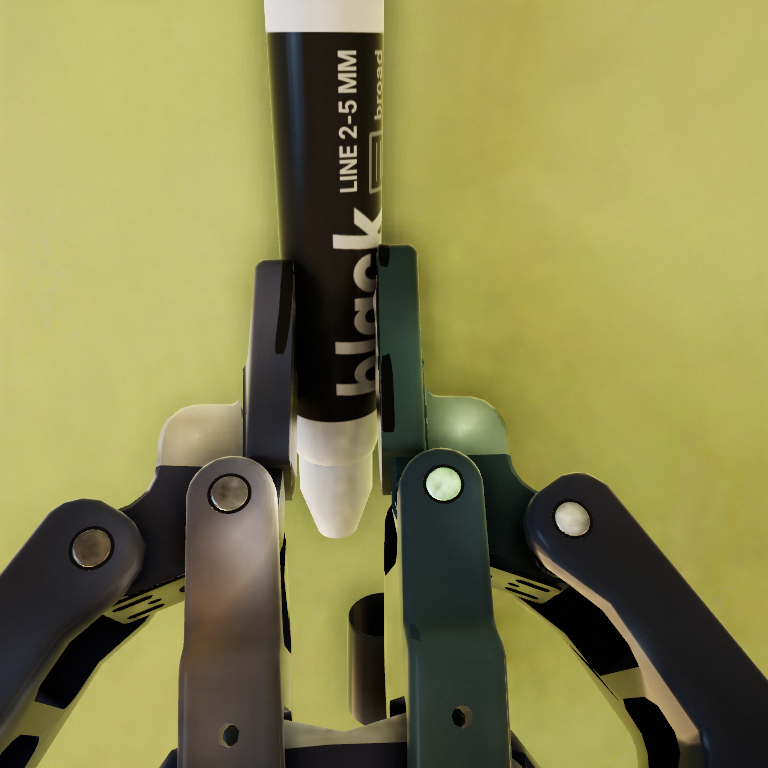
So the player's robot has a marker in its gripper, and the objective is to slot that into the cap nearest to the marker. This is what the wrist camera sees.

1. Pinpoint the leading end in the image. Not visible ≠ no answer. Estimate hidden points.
(337, 526)
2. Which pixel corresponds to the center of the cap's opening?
(382, 614)
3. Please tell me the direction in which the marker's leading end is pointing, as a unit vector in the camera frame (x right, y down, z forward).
[-0.01, 0.91, 0.41]
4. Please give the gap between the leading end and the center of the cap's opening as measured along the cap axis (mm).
22.9 mm
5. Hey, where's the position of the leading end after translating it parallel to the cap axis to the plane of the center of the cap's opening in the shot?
(346, 618)
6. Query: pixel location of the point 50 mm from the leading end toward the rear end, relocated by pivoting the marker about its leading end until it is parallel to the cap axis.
(314, 289)
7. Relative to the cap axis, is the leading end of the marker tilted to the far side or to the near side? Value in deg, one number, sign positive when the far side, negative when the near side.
4
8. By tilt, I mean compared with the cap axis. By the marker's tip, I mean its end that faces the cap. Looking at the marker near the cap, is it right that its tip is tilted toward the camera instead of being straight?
No
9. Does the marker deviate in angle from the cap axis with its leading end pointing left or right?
left
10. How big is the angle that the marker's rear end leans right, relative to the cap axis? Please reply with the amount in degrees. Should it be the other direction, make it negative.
4
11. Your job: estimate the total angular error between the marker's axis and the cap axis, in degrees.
5 deg
